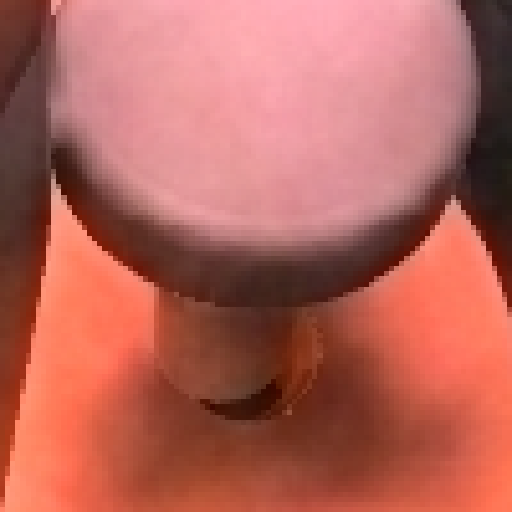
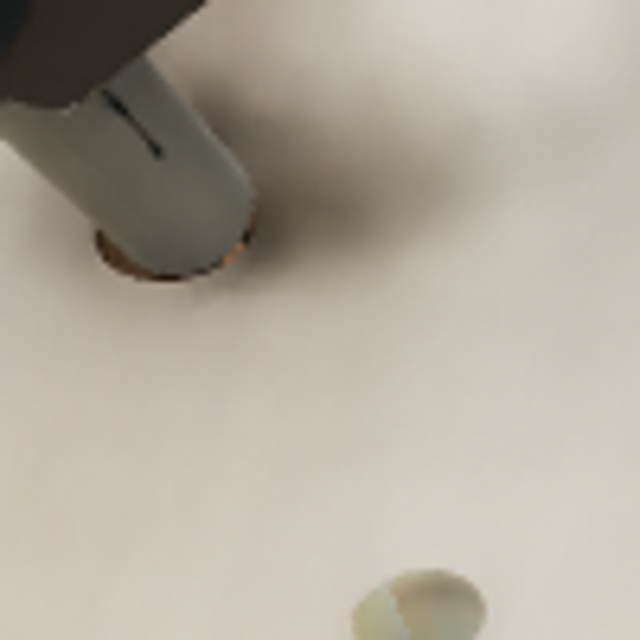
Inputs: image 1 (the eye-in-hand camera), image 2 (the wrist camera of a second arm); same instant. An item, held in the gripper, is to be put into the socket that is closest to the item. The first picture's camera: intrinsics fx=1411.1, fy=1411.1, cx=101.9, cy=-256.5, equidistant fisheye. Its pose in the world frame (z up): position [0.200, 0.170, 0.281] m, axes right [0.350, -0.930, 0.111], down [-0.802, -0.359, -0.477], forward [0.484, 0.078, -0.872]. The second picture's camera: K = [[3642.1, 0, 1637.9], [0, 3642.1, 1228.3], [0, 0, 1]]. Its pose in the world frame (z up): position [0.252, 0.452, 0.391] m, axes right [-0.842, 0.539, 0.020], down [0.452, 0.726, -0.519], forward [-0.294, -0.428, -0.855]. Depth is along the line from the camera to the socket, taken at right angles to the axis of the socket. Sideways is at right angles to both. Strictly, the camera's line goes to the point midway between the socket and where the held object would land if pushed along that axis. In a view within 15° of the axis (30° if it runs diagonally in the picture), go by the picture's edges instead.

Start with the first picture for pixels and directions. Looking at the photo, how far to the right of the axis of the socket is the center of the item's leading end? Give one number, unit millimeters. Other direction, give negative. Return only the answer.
-4.3
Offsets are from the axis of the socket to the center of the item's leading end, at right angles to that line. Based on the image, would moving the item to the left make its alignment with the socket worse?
Yes
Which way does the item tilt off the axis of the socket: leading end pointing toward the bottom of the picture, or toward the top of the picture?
Down
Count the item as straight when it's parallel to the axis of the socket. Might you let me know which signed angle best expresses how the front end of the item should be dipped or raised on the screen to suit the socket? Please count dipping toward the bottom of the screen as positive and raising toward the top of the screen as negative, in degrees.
-18°
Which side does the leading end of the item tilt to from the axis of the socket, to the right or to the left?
Right
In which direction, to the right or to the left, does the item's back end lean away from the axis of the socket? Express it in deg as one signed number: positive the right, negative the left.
-6
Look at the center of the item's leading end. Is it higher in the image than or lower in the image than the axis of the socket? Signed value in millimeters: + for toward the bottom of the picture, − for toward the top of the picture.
-0.5
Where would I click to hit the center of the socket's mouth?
(250, 350)
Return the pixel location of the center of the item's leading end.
(219, 342)
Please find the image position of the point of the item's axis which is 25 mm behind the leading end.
(237, 237)
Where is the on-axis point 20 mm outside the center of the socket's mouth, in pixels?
(294, 334)
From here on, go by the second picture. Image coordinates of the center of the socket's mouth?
(175, 224)
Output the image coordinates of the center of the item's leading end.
(186, 212)
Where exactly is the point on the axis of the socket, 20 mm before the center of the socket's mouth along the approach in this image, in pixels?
(108, 67)
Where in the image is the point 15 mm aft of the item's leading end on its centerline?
(112, 135)
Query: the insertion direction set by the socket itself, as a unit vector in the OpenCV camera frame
[-0.02, 0.52, 0.85]
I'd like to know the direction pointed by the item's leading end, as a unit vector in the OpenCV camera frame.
[0.08, 0.22, 0.97]
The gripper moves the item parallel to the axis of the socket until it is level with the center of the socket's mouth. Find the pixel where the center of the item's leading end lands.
(200, 246)
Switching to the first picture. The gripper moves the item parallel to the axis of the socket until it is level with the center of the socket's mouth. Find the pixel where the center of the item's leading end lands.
(211, 346)
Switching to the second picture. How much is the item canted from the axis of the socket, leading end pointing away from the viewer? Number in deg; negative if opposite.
+14
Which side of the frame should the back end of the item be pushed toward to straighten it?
Right
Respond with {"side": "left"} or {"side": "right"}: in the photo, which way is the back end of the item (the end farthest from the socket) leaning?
{"side": "left"}
